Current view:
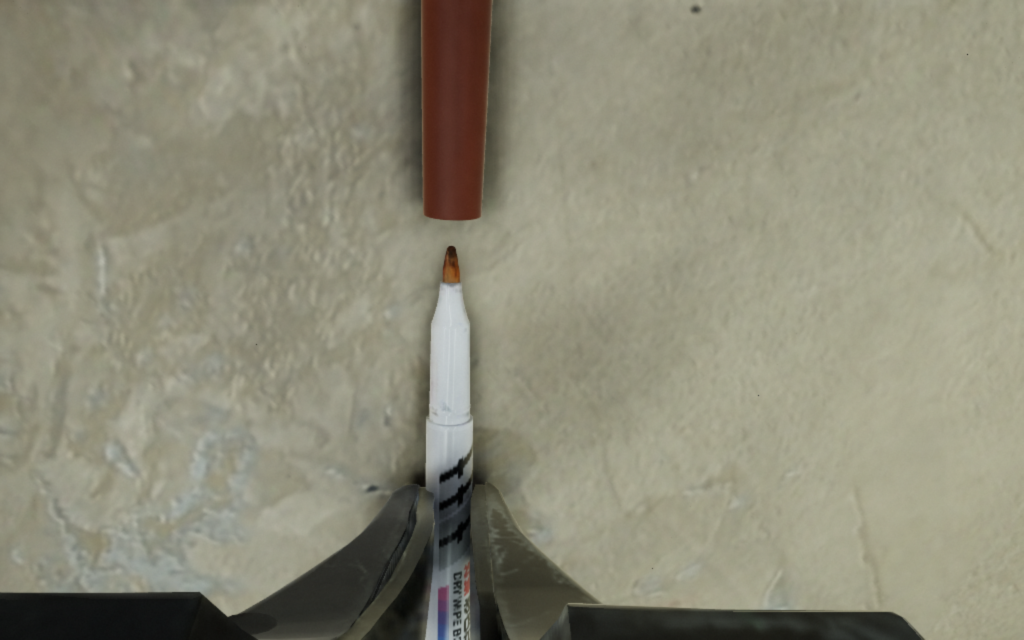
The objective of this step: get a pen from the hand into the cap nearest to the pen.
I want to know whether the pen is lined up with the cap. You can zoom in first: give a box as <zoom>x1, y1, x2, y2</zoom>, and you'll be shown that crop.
<zoom>340, 180, 580, 420</zoom>
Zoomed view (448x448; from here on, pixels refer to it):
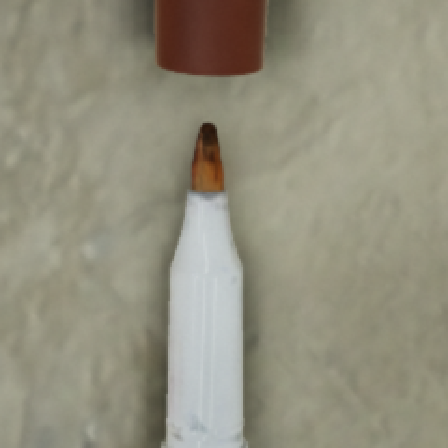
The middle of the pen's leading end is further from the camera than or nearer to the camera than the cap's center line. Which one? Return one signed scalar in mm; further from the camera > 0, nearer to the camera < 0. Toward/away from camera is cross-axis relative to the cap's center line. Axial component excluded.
7.3
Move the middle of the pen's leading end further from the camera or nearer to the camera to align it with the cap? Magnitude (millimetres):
Nearer, 7.3 mm
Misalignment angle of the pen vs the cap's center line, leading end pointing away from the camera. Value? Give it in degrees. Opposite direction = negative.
6
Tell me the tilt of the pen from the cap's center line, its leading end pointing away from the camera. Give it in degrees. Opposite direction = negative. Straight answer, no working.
6
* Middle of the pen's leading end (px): (207, 122)
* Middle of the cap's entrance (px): (209, 65)
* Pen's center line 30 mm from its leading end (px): (205, 389)
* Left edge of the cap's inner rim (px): (162, 64)
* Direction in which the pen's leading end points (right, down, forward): [0.03, -0.97, -0.22]
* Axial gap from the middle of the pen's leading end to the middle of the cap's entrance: 7.5 mm
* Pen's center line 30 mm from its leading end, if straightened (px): (202, 378)
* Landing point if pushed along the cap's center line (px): (209, 53)
